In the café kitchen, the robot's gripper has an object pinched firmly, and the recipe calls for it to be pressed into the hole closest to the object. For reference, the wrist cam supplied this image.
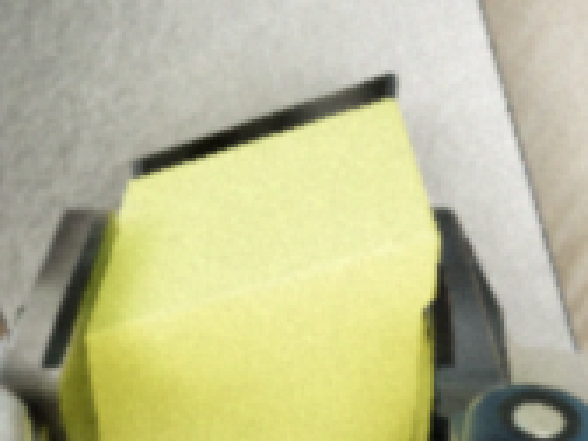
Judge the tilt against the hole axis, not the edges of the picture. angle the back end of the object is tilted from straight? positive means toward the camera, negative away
-11.1°
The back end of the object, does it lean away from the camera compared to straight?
Yes
